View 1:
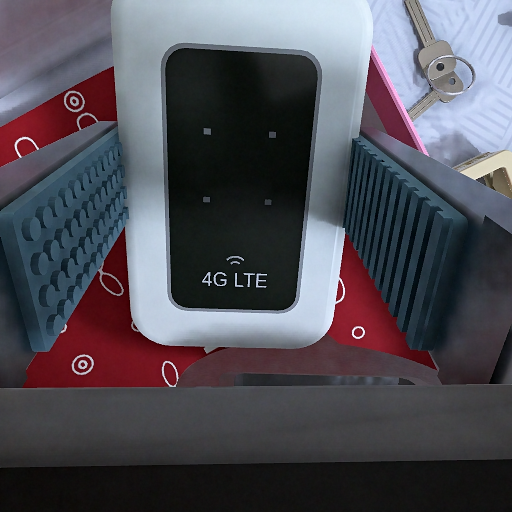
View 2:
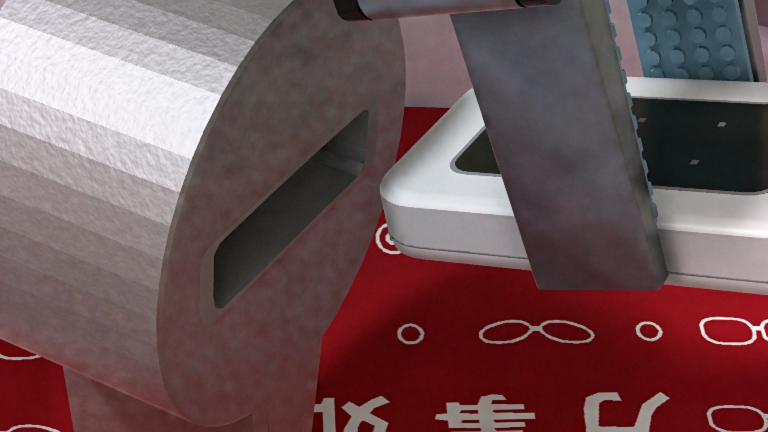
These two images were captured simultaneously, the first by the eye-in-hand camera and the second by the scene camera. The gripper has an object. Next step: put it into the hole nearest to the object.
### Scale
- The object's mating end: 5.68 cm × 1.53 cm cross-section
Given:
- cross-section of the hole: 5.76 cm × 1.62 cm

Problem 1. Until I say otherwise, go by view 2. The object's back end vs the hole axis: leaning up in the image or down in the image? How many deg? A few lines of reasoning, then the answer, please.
Leading end at (430, 158)
50 mm back along its center line: (662, 175)
If it were straight, that would be at (659, 239)
The difference has a component of 59.6 px up in the image
At about 5.25 px/mm, that's 59.6 / 5.25 = 11.4 mm
Its back end leans asin(11.4 / 50) = 13° that way, so its leading end points down in the image
Answer: up, 13°
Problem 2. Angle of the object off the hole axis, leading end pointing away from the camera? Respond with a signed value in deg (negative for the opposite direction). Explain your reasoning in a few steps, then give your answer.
If it were straight, the object would be seen about 70° from end-on
It's seen about 61° from end-on
Its back end leans 70 - 61 = 9° towards the camera, so its leading end points away from the camera
Answer: 9
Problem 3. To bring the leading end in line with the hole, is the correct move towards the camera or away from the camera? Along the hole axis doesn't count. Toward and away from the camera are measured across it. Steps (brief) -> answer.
View 2: leading end at (430, 158), hole at (295, 205)
View 1: leading end at (232, 337), hole at (327, 385)
Let g be the gap along the axis, d the offset away from view 2's camera, and s the offset downward in view 2
s ≈ -17.9 mm
In view 2 it looks 22.2 mm out along the axis: 0.92 g + 0.4 d + 0.01 s = 22.2
In view 1 it looks -29.1 mm across the axis (right is positive): -0.92 d + 0.4 s = -29.1
Solving: g = 14.0 mm, d = 23.8 mm
Answer: towards
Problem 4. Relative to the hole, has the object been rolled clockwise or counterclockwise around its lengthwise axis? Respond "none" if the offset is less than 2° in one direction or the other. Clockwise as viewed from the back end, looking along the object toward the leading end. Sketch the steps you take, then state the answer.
Across its leading end, its midline runs from (424, 128) to (435, 187)
Matched to the hole, that would run from (424, 128) to (436, 187)
So it's rolled about 0°
Answer: none
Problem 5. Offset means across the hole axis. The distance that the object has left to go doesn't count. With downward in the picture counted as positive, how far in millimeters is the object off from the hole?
-17.9 mm
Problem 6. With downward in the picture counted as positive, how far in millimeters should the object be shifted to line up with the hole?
+17.9 mm
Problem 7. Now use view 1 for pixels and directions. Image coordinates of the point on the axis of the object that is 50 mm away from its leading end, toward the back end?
(238, 170)
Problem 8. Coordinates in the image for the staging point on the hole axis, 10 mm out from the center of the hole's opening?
(330, 354)
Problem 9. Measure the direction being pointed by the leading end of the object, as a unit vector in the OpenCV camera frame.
[-0.05, 0.93, 0.38]
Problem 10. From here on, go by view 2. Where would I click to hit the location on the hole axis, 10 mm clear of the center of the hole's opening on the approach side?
(340, 222)
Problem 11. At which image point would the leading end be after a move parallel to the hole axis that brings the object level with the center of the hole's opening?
(369, 136)
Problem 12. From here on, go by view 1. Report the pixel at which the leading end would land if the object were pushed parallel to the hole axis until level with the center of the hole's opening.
(230, 382)
